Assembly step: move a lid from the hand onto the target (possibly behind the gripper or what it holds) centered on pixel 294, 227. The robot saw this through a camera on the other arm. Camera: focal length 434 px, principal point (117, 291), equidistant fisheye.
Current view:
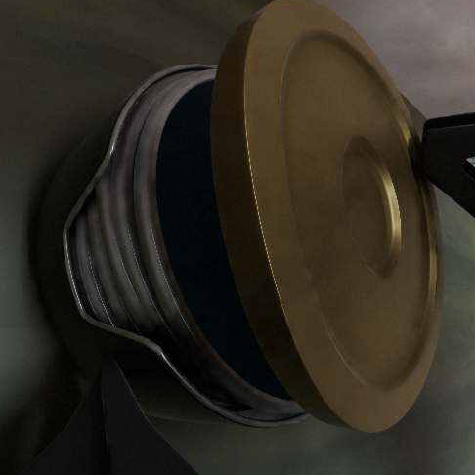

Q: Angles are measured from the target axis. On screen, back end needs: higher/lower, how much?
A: Higher, 7°
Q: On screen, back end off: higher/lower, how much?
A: Lower, 7°
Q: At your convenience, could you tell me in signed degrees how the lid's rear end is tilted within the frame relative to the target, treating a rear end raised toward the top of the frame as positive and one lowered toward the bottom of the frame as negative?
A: -7°
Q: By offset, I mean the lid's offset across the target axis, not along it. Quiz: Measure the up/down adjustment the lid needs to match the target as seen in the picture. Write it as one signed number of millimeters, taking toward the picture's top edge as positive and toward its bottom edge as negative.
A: +0.8 mm
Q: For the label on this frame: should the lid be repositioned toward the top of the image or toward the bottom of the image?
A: Top
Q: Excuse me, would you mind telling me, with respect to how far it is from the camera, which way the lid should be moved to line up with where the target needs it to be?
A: Farther from the camera
